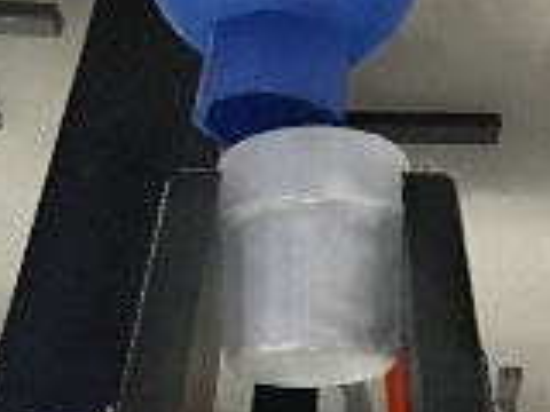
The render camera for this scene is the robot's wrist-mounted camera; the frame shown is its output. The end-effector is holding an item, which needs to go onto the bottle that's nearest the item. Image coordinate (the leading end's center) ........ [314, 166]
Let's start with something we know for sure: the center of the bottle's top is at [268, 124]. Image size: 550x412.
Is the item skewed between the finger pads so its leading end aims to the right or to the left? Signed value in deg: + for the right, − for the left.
-1

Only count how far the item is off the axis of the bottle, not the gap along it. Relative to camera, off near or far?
Far

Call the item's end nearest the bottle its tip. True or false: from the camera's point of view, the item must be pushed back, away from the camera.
False

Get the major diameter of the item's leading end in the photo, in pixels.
191

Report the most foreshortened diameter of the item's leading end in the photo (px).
80

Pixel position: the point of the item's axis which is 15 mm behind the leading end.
[312, 289]

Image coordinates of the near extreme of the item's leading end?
[320, 122]

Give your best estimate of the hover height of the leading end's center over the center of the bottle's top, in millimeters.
3.4

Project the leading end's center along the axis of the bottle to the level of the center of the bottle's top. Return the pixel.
[315, 142]
